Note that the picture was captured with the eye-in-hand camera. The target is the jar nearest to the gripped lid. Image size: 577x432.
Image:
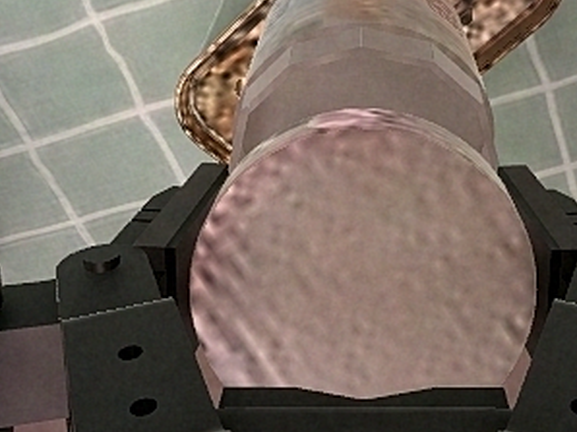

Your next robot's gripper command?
Tilt the gripped lid's rear end 16° to the far side, pivoting on its leading end. Move the gripped lid 9.6 mm to the near side. Then push it straight on.
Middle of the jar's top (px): (363, 167)
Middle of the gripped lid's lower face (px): (363, 263)
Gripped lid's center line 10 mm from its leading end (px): (363, 293)
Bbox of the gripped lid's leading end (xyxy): [202, 107, 524, 409]
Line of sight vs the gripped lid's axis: 26°
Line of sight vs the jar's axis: 36°
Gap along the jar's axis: 14.1 mm
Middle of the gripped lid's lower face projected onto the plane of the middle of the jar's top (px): (363, 210)
